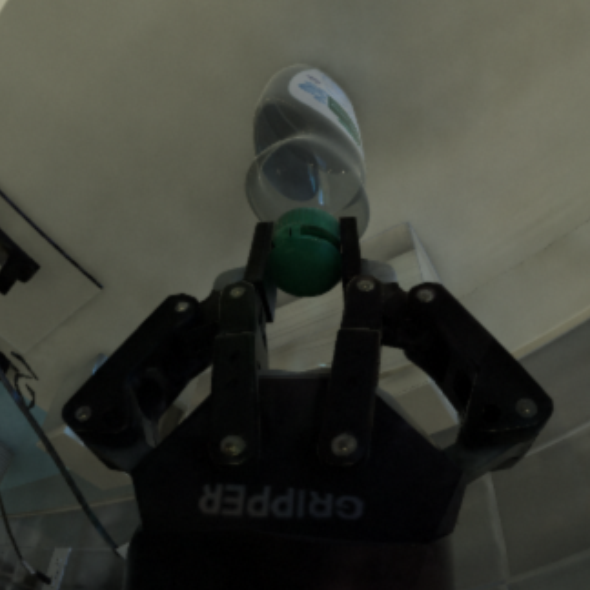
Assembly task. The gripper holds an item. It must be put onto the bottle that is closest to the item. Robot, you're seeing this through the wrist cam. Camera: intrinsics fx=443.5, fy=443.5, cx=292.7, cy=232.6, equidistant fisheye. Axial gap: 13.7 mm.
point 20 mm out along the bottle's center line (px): [304, 258]
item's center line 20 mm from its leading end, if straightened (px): [305, 268]
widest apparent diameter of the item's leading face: 73 px
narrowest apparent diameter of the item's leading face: 60 px
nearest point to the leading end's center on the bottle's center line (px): [305, 249]
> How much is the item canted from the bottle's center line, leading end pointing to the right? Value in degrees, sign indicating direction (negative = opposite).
0
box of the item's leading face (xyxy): [270, 206, 343, 266]
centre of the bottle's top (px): [306, 231]
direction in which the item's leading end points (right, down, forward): [0.06, -0.55, 0.83]
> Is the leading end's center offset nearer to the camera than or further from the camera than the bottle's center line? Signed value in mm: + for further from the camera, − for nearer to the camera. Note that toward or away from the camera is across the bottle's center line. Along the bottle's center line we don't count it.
-6
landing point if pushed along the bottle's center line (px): [308, 220]
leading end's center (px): [307, 238]
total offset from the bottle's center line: 6 mm
